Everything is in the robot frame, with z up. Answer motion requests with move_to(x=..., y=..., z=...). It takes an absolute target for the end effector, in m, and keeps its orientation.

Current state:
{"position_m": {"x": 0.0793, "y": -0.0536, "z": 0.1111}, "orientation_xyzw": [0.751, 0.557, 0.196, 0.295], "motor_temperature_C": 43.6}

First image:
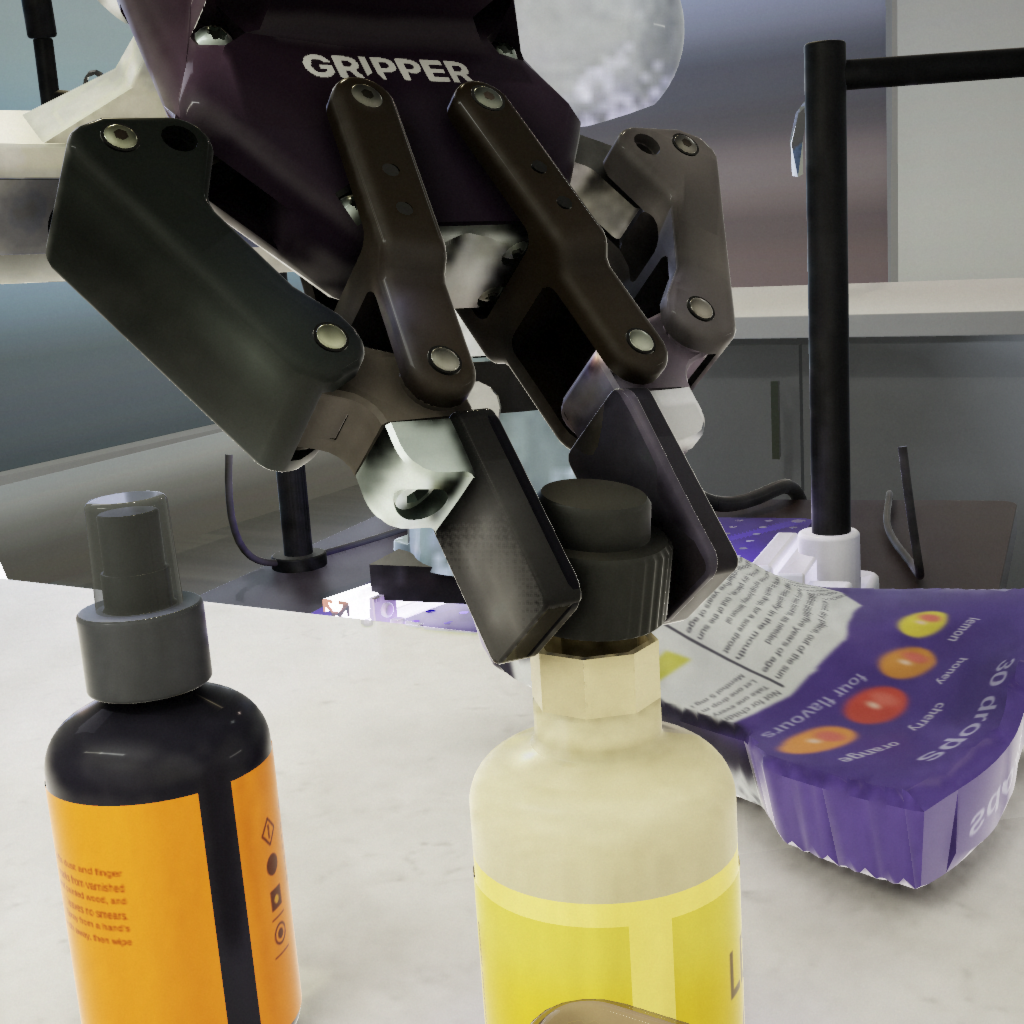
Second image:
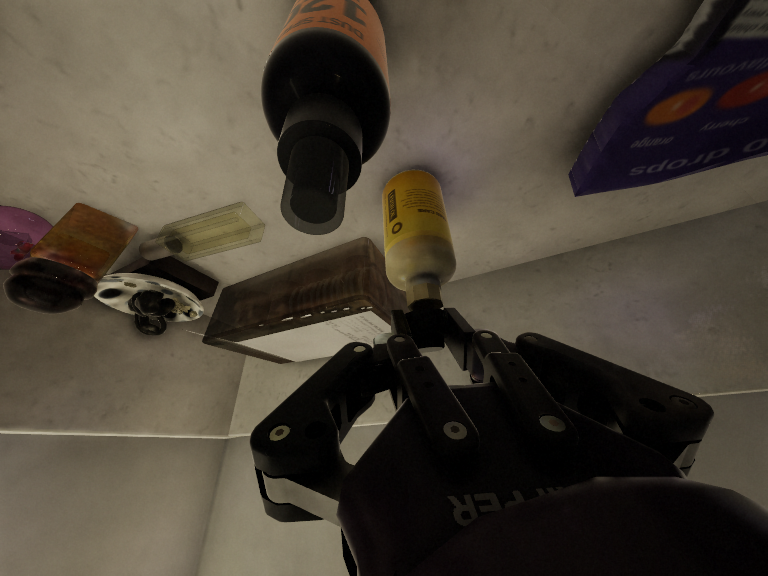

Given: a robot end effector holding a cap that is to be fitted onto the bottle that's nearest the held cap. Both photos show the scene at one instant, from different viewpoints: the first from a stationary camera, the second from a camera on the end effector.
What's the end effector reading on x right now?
0.0793
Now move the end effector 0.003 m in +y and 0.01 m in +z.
move_to(x=0.0793, y=-0.0506, z=0.1211)
